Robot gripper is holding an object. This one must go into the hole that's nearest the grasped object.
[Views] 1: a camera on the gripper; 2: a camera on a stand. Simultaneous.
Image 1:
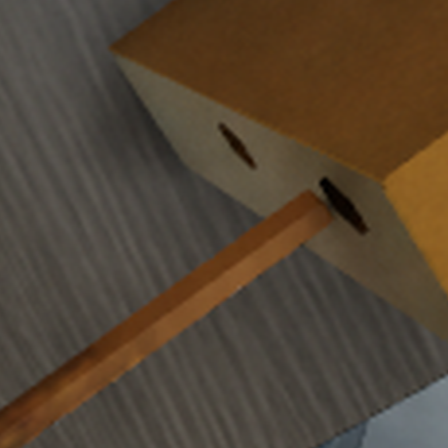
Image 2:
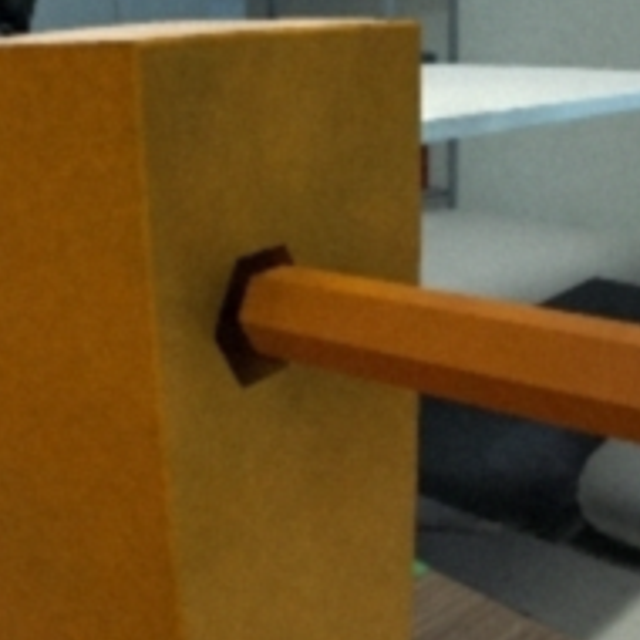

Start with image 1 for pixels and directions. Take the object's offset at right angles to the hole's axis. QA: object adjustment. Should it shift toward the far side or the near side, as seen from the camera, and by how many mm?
Far side, 4 mm
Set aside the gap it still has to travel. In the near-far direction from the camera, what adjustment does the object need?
Move it farther from the camera.
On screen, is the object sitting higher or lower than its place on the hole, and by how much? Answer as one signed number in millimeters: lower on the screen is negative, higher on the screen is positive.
+2 mm
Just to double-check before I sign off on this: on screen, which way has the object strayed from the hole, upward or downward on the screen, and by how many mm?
Upward, 2 mm
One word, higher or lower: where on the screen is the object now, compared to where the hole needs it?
higher
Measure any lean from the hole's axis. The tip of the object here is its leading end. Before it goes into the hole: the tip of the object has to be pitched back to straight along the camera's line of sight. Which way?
Toward the lens
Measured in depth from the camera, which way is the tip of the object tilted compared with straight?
Away from the camera
